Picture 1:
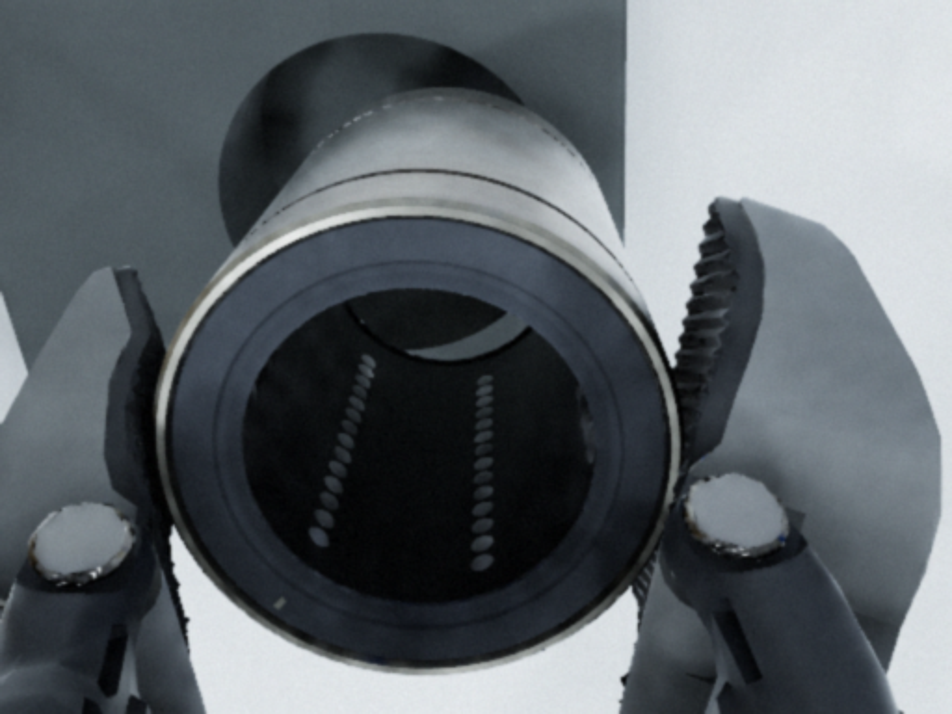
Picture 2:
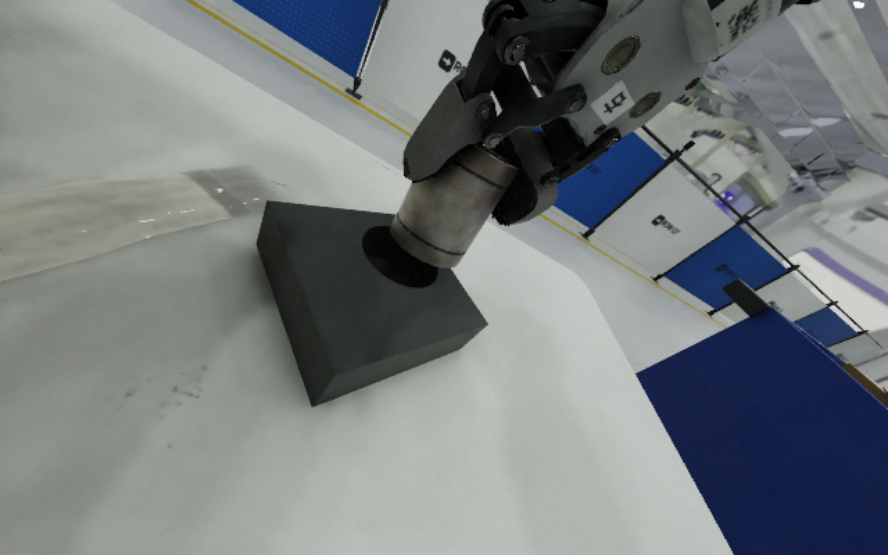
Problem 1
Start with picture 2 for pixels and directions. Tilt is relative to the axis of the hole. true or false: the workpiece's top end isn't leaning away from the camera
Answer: false
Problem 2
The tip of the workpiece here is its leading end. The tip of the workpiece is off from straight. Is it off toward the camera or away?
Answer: toward
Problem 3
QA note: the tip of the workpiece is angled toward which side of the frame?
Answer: Right
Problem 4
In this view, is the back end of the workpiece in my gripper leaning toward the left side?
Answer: Yes
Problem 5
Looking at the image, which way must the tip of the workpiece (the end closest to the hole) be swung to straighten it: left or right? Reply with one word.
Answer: left
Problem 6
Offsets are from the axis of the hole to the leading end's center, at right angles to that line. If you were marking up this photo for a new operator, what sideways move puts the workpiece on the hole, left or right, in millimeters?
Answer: Left, 8.8 mm
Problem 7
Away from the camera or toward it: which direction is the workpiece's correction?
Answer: Toward the camera.
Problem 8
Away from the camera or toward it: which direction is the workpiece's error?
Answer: Away from the camera.
